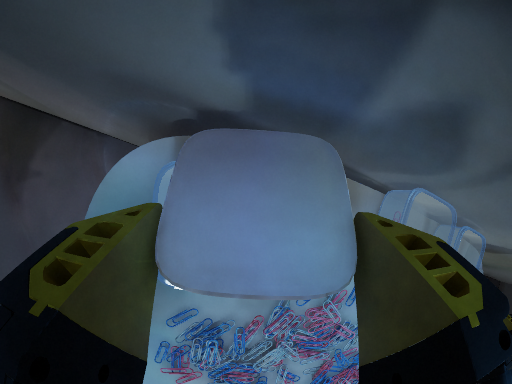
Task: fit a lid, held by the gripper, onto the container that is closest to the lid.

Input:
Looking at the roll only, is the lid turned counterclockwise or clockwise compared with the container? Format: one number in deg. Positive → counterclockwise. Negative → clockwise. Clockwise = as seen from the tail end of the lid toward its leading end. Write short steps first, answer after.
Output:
Across its leading end, its midline runs from (169,198) to (346,208)
Matched to the container, that would run from (169,198) to (346,208)
So it's rolled about 0°
=> 0
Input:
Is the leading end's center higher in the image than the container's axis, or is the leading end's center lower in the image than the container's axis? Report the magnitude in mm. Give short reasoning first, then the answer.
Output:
Leading end at (259,204), container at (217,232)
Gap along the axis ≈ 26.8 mm
Pushed straight on, it lands at (251,199)
Its miss has a component of 33.1 px toward the top of the picture
Scale that way ≈ 1.83 px/mm
Offset = 33.1 / 1.83 = 18.1 mm
=> 18.1 mm higher
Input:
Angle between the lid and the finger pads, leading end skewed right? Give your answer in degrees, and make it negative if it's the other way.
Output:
0
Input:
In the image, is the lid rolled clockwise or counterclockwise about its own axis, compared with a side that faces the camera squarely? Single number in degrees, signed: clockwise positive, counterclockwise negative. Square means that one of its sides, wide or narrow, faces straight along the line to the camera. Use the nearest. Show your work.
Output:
Across its leading end, its midline runs from (169,198) to (346,208)
Square to the camera, that would run from (171,192) to (347,214)
So it's rolled about 4° counterclockwise
=> -4
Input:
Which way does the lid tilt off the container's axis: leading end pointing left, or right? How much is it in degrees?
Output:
5° right
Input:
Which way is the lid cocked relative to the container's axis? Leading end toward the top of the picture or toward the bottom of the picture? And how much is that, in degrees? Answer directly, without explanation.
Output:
34° down
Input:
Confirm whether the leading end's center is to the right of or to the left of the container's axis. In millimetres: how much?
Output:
18.6 mm right
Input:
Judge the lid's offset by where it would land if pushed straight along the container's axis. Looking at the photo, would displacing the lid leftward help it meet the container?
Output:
Yes
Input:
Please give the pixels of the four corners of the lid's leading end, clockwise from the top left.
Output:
(188,134), (334,143), (356,297), (151,287)
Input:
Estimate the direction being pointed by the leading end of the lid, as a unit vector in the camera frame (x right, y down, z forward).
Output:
[-0.05, 0.52, 0.85]
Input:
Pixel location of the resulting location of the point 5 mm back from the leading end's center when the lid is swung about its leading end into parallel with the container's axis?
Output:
(261,205)
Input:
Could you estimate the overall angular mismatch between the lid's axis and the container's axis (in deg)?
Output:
35
